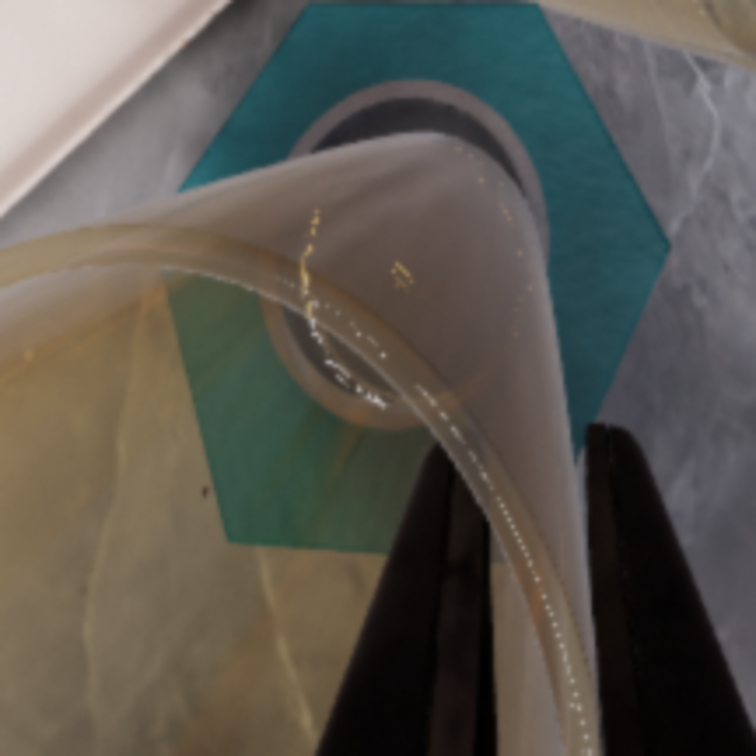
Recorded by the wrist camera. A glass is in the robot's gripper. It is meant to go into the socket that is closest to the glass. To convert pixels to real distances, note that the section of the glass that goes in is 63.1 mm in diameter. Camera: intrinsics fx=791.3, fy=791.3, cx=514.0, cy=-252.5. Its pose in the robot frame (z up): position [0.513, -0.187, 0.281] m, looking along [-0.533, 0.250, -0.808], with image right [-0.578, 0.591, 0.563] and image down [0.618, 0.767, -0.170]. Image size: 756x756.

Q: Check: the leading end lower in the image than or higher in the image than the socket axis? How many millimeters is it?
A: Lower, 5.5 mm
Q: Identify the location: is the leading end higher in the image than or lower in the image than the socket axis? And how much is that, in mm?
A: Lower, 5.5 mm
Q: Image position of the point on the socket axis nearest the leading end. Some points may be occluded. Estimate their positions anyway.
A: (392, 238)
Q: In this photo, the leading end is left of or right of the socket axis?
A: Right
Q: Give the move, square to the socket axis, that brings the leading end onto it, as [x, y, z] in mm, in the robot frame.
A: [-0.3, -6.8, -6.2]
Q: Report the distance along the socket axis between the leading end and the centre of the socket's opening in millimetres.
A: Can't tell exactly when looking along the axis: probably 1 to 26 mm. A look from the side would settle it.
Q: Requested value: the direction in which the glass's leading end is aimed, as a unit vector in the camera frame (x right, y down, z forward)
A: [0.09, 0.30, 0.95]
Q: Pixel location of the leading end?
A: (420, 265)
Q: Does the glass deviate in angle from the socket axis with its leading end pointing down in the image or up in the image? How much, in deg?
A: Up, 13°
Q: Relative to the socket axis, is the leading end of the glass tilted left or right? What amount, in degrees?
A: Left, 1°
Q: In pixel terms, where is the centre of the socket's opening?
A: (401, 237)
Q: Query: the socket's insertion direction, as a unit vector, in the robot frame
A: [-0.21, 0.66, -0.72]
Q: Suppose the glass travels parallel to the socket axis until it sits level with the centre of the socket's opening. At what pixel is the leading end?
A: (428, 263)
